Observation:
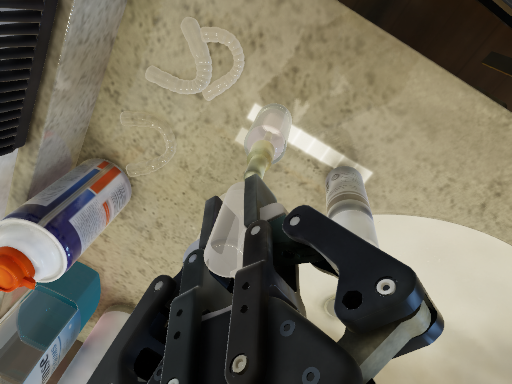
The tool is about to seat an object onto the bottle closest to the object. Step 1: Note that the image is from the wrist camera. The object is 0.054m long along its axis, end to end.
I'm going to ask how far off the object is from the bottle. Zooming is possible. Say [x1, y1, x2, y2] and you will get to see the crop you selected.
[200, 140, 320, 260]
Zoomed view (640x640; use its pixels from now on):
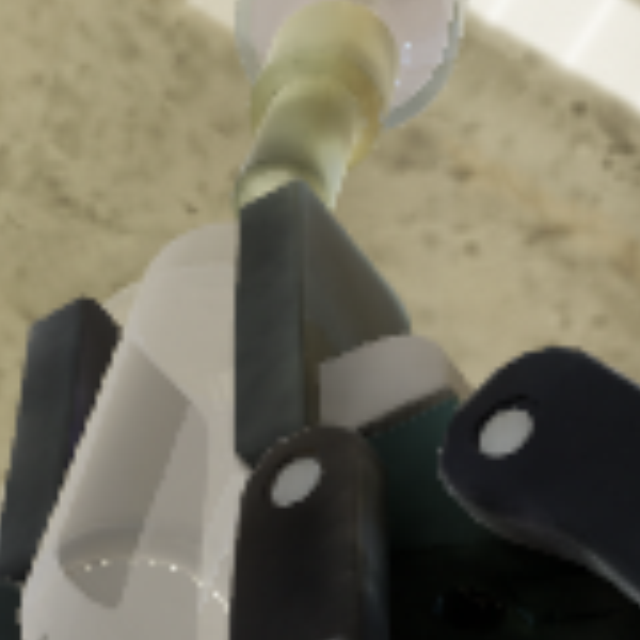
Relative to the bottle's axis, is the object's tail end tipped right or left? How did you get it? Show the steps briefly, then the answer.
Leading end at [238, 314]
50 mm back along its center line: [156, 615]
If it were straight, that would be at [132, 617]
The difference has a component of 22.0 px right
At about 12.5 px/mm, that's 22.0 / 12.5 = 1.8 mm
Its tail end leans asin(1.8 / 50) = 2° that way, so its leading end points left
So: Right
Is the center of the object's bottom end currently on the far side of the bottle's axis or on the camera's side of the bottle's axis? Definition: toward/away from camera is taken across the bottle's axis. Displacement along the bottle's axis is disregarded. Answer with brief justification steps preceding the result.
Leading end at [238, 314], bottle at [279, 208]
Gap along the axis ≈ 31.7 mm
Pushed straight on, it lands at [284, 182]
Its miss has a component of 25.9 px towards the camera
Scale that way ≈ 7.59 px/mm
Offset = 25.9 / 7.59 = 3.4 mm
So: Camera's side
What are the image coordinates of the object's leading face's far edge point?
[209, 397]
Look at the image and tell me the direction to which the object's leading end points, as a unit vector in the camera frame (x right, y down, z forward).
[0.10, -0.46, 0.88]
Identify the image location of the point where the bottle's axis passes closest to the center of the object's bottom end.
[233, 342]
